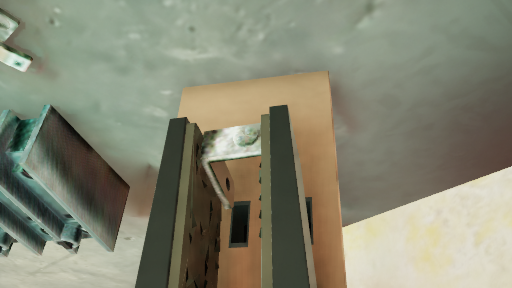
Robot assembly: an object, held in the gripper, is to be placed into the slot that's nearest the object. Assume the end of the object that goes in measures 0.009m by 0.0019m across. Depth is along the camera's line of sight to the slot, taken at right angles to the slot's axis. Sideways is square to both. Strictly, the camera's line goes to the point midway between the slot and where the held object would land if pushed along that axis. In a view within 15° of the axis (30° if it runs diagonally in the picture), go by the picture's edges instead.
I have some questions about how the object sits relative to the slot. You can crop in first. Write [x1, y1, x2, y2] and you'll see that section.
[150, 100, 310, 260]
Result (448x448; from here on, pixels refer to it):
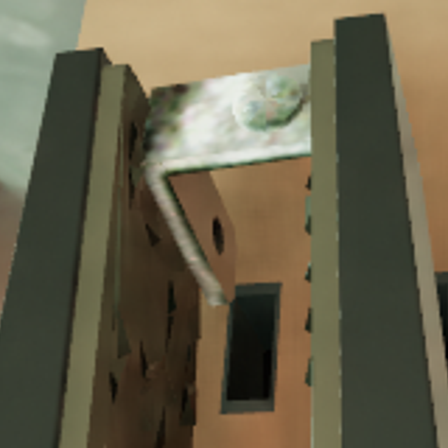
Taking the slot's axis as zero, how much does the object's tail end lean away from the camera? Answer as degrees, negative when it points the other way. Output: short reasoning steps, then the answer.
If it were straight, the object would be seen about 32° from end-on
It's seen about 39° from end-on
Its tail end leans 39 - 32 = 7° farther from the camera, so its leading end points closer to the camera
So: 7
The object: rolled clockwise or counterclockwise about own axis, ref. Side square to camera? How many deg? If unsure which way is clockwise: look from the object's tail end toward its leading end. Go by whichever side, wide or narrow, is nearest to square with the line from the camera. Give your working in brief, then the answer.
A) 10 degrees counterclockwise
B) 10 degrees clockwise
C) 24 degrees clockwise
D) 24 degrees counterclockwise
Across its leading end, its midline runs from [216, 276] to [235, 273]
Square to the camera, that would run from [217, 279] to [235, 270]
So it's rolled about 24° clockwise
So: C
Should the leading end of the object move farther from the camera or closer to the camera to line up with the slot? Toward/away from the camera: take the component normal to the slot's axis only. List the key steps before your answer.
Leading end at [226, 274], slot at [251, 345]
Gap along the axis ≈ 9.9 mm
Pushed straight in, it lands at [250, 318]
Its miss has a component of 23.8 px farther from the camera
Scale that way ≈ 8.53 px/mm
Offset = 23.8 / 8.53 = 2.8 mm
So: closer
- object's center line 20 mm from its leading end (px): [163, 140]
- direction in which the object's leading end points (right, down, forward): [0.23, 0.67, 0.71]
